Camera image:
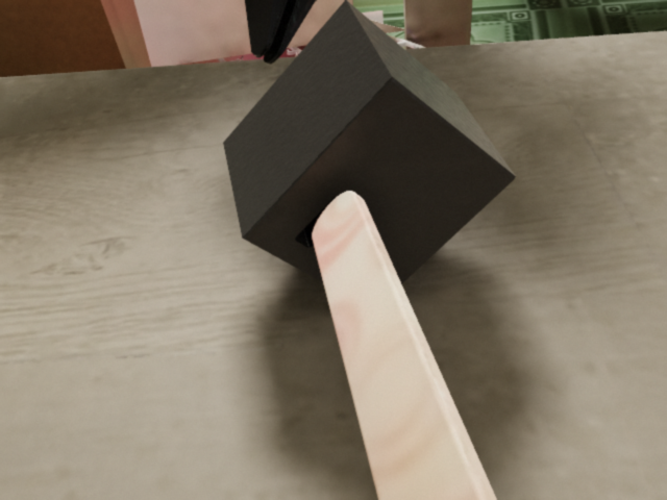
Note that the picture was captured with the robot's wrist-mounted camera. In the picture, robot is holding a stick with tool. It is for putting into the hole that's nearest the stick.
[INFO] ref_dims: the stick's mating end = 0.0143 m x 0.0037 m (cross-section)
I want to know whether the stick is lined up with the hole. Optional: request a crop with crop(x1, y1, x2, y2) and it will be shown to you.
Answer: crop(200, 70, 580, 450)
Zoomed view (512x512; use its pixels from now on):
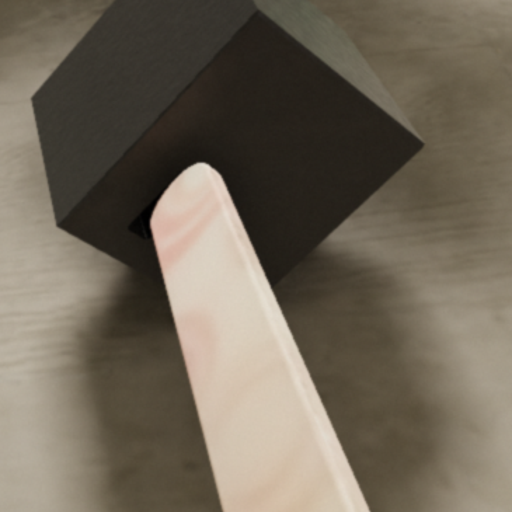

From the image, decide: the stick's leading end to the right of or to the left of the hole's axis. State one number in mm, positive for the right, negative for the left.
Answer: 4

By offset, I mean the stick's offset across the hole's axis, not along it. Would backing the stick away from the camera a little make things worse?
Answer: No

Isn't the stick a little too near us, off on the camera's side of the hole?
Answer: Yes

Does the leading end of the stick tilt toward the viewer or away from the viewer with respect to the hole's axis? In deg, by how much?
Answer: away, 14°

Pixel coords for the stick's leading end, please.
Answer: (180, 187)

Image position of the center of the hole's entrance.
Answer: (164, 205)

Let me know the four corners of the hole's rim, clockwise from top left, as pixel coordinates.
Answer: (183, 168), (204, 182), (147, 240), (125, 228)

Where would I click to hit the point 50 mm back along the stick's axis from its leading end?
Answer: (232, 342)

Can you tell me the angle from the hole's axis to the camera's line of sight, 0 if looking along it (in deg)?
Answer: 39°

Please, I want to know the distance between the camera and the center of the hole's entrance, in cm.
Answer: 18.8 cm

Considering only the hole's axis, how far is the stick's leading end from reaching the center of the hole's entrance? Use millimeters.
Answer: 9 mm

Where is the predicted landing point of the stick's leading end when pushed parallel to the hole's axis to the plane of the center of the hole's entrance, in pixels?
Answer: (170, 158)

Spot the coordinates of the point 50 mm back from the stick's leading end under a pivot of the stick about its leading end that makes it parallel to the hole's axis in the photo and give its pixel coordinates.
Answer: (260, 405)

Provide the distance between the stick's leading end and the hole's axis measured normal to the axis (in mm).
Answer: 10 mm
